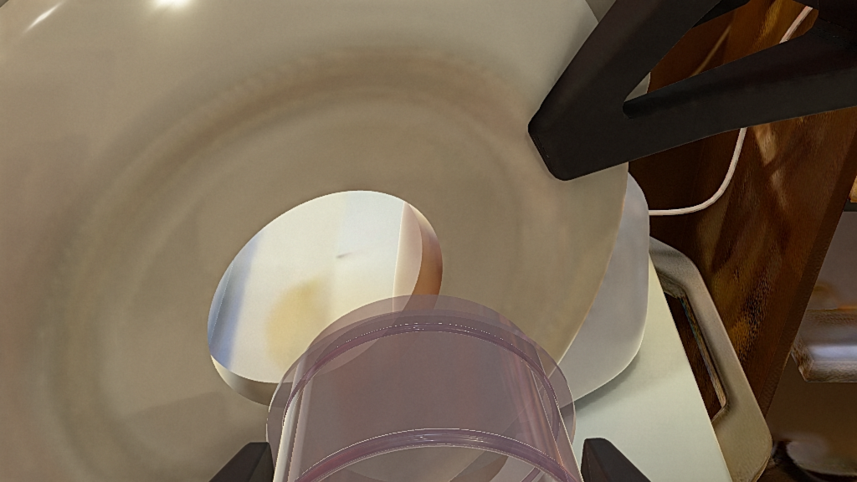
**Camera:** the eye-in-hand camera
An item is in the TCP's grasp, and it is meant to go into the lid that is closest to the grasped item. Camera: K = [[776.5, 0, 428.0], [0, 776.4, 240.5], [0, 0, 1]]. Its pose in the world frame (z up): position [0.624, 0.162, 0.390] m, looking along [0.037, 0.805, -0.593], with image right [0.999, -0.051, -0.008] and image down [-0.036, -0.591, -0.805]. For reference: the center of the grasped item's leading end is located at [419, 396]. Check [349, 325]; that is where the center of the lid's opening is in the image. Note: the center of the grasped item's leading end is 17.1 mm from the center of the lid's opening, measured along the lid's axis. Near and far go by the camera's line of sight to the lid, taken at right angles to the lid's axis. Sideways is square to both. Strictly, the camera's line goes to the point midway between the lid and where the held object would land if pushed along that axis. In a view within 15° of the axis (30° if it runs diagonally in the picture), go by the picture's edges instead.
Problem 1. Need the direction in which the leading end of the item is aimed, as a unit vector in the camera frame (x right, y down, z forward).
[-0.06, -0.53, 0.85]

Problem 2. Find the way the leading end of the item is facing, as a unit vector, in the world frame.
[-0.01, 1.00, -0.08]

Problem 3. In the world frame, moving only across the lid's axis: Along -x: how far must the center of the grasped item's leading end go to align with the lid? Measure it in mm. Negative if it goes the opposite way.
3.4

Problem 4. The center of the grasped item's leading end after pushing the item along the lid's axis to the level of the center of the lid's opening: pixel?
[370, 335]

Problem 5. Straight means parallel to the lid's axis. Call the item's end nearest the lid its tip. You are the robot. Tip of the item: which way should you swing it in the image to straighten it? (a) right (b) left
b

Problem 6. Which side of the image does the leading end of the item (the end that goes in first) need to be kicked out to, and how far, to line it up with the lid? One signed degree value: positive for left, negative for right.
23°

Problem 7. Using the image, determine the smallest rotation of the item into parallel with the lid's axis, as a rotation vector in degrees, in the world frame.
[2, 2, 27]

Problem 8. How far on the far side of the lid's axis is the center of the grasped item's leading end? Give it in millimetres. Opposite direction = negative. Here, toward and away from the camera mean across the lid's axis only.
5.3

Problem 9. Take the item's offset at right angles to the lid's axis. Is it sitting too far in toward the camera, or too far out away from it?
Too far out away from it

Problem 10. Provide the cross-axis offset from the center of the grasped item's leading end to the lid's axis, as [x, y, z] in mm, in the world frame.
[-3.4, -1.6, 4.2]

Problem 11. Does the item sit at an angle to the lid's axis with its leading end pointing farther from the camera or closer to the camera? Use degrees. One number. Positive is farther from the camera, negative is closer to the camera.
14

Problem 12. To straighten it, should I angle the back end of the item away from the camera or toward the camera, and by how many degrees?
Away from the camera, 14 degrees
